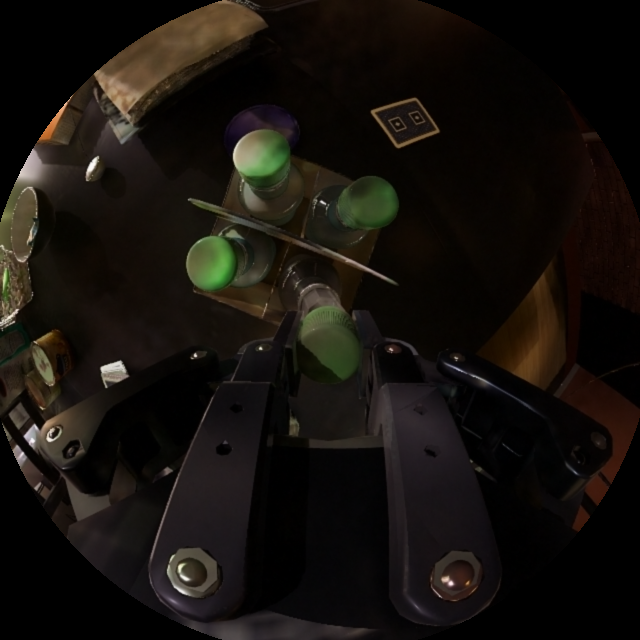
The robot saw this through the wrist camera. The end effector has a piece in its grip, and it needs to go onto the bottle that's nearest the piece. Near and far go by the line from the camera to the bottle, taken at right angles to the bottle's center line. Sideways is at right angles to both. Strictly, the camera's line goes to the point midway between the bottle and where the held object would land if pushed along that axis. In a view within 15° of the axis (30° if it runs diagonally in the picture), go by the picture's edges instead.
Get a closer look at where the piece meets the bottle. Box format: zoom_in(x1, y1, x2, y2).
zoom_in(270, 280, 370, 380)
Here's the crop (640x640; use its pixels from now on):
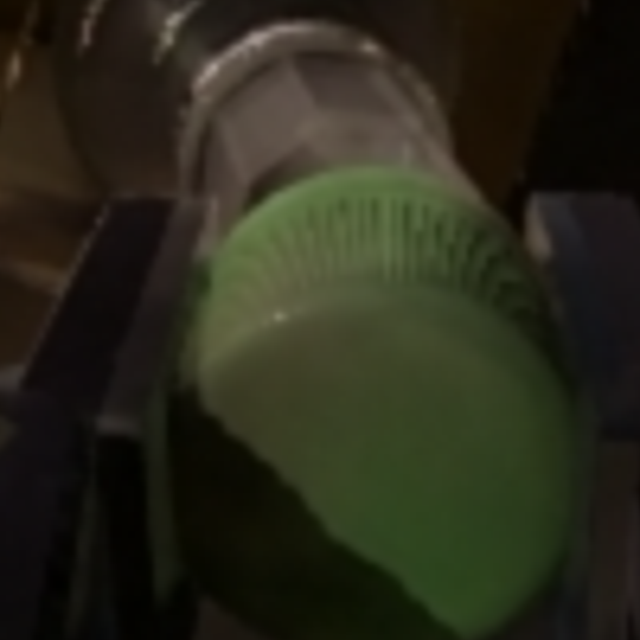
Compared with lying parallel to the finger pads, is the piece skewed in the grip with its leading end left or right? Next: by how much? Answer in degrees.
0 degrees
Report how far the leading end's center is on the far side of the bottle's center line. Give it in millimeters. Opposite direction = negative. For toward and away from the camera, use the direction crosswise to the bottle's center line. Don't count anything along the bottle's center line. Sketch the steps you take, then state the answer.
Leading end at (374, 336), bottle at (352, 239)
Gap along the axis ≈ 8.8 mm
Pushed straight on, it lands at (354, 292)
Its miss has a component of 49.2 px away from the camera
Scale that way ≈ 12.42 px/mm
Offset = 49.2 / 12.42 = 4.0 mm
Final answer: 4.0
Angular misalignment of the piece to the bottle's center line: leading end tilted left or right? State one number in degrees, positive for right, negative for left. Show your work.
Leading end at (374, 336)
20 mm back along its center line: (374, 473)
If it were straight, that would be at (434, 466)
The difference has a component of 56.4 px left
At about 17.37 px/mm, that's 56.4 / 17.37 = 3.2 mm
Its rear end leans asin(3.2 / 20) = 9° that way, so its leading end points right
Final answer: 9
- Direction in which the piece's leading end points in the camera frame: [0.03, -0.34, 0.94]
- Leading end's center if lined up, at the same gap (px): (372, 279)
